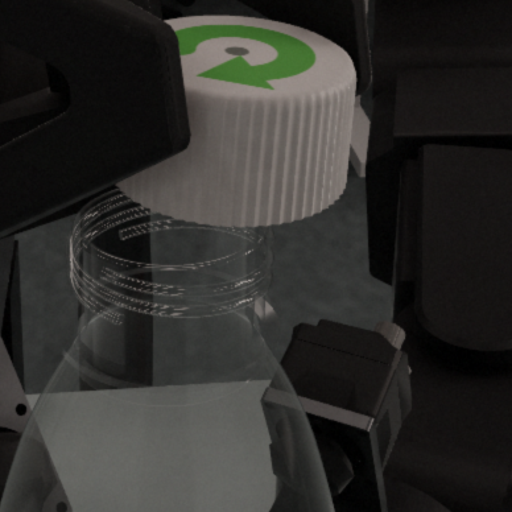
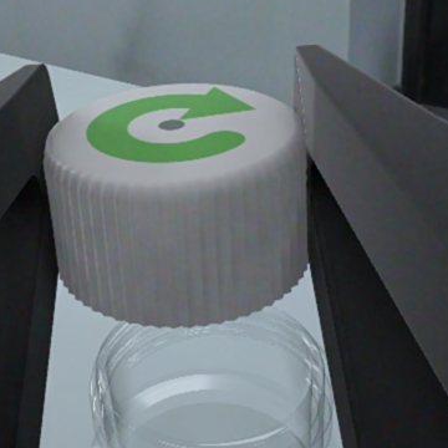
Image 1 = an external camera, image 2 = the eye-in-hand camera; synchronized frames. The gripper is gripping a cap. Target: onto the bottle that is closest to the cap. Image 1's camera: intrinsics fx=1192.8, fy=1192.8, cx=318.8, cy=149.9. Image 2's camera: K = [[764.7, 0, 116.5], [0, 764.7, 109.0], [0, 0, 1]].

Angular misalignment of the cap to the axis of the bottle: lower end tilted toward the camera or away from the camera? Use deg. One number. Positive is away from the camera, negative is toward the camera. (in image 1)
1
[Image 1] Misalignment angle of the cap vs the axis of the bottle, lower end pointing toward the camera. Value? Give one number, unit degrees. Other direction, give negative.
-1
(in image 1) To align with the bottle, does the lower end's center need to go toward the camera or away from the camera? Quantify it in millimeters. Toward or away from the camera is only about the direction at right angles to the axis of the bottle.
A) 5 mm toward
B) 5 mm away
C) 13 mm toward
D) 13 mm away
B
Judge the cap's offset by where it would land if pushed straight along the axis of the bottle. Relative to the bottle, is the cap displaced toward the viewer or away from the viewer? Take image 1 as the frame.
Toward the viewer
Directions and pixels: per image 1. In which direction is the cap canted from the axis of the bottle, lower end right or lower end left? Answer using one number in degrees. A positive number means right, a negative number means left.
-2
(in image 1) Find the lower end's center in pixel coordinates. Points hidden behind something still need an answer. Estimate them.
[229, 170]
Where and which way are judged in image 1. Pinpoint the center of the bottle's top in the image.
[171, 221]
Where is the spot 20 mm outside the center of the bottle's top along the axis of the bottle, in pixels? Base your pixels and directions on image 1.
[173, 87]
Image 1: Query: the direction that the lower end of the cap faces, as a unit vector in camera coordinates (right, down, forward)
[-0.09, 0.90, 0.42]
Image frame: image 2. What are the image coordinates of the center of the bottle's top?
[206, 359]
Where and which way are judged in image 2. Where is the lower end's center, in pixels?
[181, 248]
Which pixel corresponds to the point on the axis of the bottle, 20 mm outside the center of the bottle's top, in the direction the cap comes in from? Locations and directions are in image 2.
[198, 217]
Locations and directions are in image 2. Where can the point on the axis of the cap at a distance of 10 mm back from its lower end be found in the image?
[176, 177]
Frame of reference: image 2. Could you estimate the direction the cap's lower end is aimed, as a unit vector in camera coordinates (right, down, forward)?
[0.10, 0.93, 0.36]
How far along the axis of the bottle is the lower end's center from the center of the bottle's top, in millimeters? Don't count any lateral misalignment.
10 mm
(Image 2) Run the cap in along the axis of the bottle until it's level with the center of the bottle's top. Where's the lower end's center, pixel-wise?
[186, 314]
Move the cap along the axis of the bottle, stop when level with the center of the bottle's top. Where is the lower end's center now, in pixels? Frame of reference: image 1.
[226, 237]
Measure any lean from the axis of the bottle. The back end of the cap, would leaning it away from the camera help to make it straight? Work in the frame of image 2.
No
